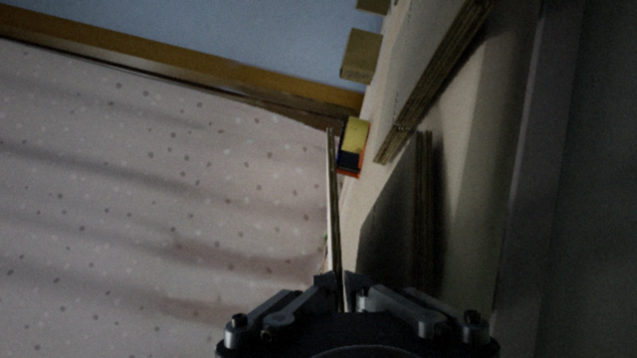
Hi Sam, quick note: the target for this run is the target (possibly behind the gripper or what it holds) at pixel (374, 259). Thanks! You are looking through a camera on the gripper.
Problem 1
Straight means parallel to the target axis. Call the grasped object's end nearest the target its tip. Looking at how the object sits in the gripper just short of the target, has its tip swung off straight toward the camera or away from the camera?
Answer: Its tip has swung 4° toward the camera.

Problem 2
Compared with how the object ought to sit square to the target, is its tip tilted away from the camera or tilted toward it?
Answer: Toward it

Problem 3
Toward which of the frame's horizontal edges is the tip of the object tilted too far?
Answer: Toward the top edge

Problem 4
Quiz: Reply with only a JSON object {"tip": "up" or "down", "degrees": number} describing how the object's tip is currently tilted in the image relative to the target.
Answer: {"tip": "up", "degrees": 14}

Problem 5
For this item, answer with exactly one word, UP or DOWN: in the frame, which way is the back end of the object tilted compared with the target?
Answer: DOWN

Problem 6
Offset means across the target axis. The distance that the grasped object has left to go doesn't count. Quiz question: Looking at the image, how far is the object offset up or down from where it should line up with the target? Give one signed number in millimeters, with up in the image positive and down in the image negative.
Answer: -17.6 mm
